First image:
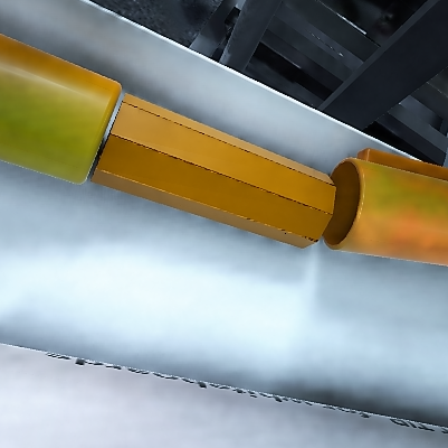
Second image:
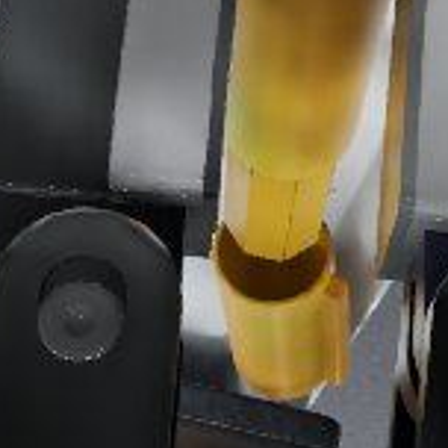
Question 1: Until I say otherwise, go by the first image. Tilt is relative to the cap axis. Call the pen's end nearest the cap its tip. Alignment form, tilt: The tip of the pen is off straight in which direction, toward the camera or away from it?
The tip is off straight by 4° away from the camera.
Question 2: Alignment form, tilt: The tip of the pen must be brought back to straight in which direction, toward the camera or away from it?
The tip must be brought back 4° toward the camera.
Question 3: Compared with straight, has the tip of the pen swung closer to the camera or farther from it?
farther
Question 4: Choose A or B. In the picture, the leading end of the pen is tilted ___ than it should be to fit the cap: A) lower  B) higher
A
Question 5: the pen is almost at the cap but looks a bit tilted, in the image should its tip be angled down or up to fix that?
its tip should be angled up.
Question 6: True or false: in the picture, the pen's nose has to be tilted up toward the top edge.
True
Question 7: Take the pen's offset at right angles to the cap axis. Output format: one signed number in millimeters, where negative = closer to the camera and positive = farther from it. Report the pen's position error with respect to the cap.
3.6
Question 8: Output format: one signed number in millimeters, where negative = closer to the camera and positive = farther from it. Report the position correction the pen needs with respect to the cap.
-3.6
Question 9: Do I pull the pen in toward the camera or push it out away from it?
Pull it in toward the camera, 3.6 mm.
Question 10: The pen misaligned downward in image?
Yes
